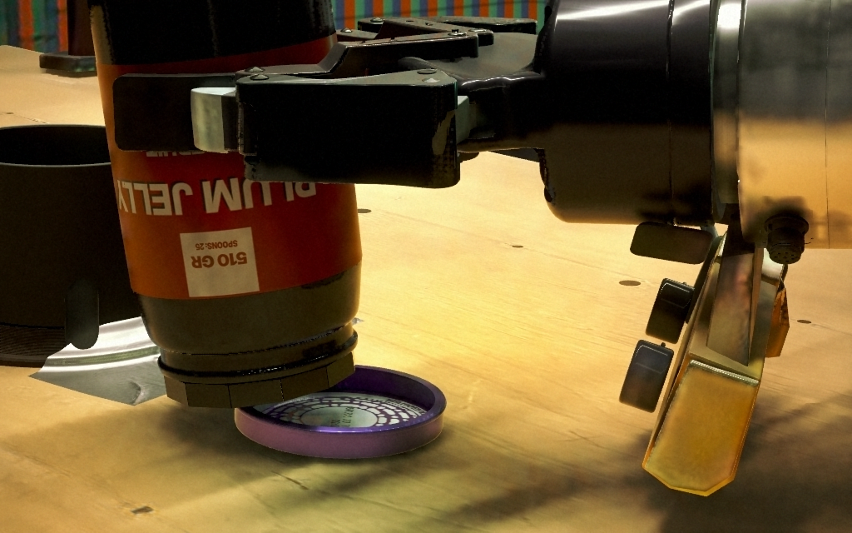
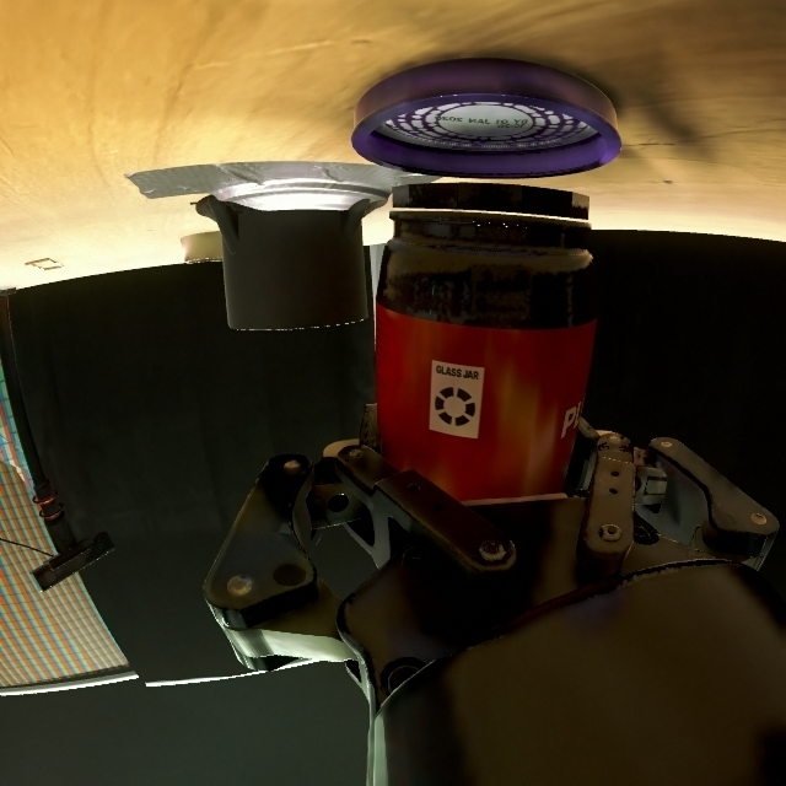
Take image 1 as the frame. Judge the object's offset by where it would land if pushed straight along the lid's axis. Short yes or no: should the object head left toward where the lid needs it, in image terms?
No
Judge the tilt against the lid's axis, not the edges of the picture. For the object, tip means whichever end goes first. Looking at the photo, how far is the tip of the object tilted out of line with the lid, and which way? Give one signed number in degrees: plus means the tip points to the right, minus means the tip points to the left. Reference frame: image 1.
8°
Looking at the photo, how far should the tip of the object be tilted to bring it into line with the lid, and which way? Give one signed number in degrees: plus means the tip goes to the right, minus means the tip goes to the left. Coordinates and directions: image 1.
-8°
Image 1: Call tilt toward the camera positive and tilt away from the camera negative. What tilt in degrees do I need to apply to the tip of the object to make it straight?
-3°
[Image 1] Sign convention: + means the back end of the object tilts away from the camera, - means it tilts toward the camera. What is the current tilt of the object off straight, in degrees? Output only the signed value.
+3
